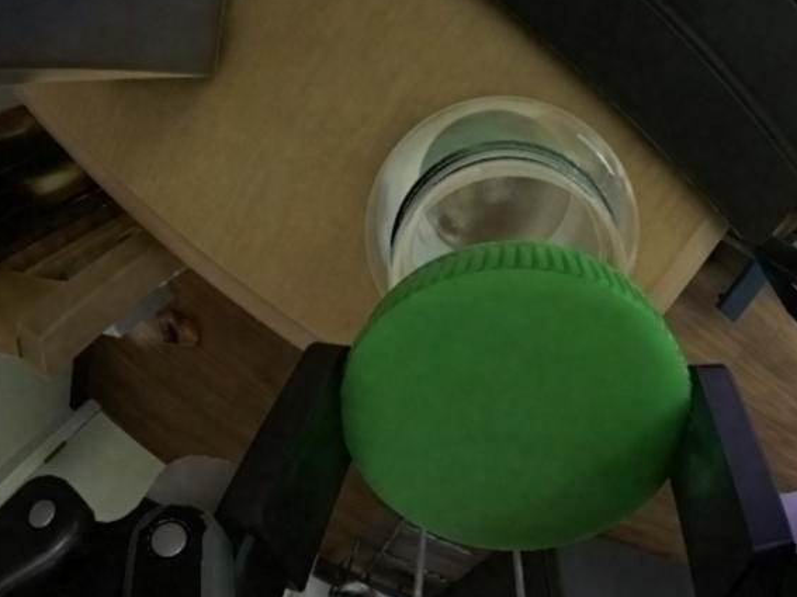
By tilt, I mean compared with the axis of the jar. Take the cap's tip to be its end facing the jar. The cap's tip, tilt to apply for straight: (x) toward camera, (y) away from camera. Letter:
x

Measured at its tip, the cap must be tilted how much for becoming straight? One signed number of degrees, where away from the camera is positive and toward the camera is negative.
-2°

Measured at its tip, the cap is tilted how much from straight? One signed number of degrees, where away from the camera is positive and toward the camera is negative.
+2°

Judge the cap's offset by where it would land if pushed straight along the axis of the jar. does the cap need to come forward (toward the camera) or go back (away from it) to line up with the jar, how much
forward, 15.8 mm

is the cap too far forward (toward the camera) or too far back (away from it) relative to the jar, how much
too far back, 15.8 mm

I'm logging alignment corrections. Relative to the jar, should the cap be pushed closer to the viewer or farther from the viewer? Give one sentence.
It should be pushed closer to the viewer.

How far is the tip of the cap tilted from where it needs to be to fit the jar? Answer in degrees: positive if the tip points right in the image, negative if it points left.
+4°

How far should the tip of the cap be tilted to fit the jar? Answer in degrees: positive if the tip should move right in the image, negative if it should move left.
-4°
